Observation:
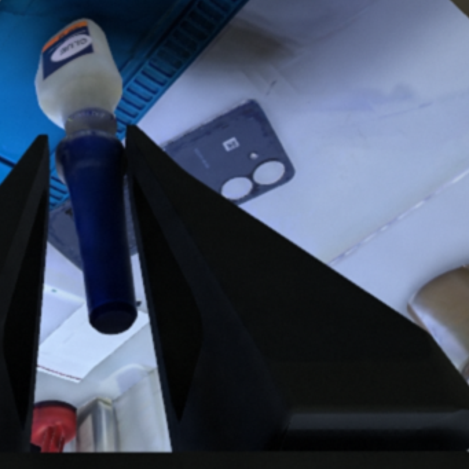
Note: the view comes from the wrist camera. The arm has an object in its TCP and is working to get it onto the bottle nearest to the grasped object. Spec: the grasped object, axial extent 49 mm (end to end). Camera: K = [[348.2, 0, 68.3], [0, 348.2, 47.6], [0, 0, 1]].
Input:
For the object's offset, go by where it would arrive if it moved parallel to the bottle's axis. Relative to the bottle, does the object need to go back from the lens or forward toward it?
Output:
Forward toward the lens, 5 mm.

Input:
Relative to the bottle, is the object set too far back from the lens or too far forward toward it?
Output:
Too far back from the lens, 5 mm.

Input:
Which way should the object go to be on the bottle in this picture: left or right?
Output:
right

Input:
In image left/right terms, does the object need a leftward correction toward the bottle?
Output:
No
